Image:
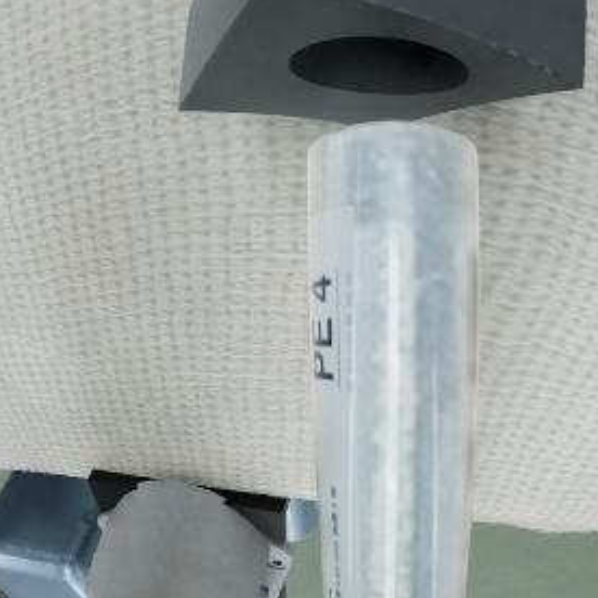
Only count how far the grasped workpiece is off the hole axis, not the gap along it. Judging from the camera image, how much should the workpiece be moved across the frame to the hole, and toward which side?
4.5 mm toward the left

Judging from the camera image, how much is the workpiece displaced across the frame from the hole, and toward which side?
4.5 mm toward the right

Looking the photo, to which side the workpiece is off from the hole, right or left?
Right

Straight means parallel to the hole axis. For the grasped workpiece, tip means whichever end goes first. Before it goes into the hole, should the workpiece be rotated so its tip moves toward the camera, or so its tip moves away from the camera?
It should be rotated so its tip moves toward the camera.

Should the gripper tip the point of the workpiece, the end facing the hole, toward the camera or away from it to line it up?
Toward the camera

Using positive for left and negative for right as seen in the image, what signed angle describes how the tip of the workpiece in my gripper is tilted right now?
5°

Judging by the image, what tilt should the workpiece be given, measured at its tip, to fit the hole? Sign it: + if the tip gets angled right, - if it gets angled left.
5°
